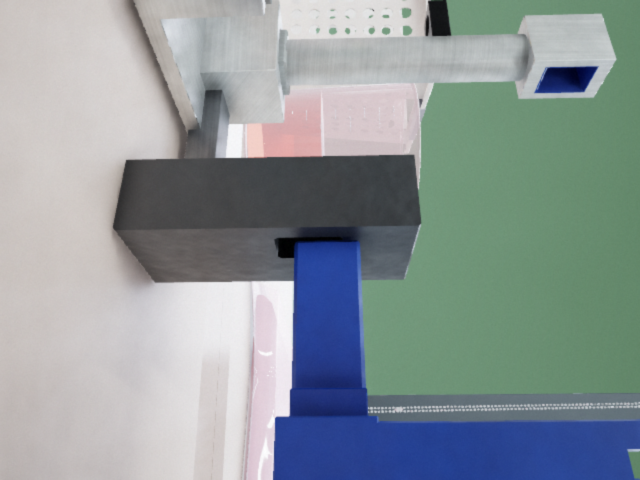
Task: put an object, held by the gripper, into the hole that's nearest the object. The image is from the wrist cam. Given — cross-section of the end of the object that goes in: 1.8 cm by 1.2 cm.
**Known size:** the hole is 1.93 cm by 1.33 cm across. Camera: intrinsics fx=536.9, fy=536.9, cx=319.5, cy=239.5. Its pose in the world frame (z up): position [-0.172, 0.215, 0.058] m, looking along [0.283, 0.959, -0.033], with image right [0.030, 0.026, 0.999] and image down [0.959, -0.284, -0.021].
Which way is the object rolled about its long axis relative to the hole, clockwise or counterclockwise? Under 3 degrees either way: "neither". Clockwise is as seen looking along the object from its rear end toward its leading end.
neither
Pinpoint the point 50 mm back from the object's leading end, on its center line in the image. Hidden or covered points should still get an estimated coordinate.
(329, 434)
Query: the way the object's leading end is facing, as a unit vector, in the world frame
[-0.72, 0.69, 0.00]
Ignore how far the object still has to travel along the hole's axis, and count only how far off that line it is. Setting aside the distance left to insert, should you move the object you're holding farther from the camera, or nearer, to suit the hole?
Farther
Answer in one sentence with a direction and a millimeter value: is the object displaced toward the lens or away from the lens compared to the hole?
It is displaced 1.8 mm toward the lens.
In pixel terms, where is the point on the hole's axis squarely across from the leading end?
(309, 251)
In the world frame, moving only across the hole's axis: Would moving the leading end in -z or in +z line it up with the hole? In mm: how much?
-z, 5.2 mm
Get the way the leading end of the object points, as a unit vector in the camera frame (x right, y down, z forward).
[0.00, -0.89, 0.46]
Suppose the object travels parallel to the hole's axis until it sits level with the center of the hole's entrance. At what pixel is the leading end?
(327, 245)
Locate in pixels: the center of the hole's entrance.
(309, 247)
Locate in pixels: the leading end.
(327, 248)
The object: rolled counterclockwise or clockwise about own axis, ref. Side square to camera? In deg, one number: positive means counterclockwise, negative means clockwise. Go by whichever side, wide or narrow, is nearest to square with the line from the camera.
+1
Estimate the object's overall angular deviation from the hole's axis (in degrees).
0 degrees
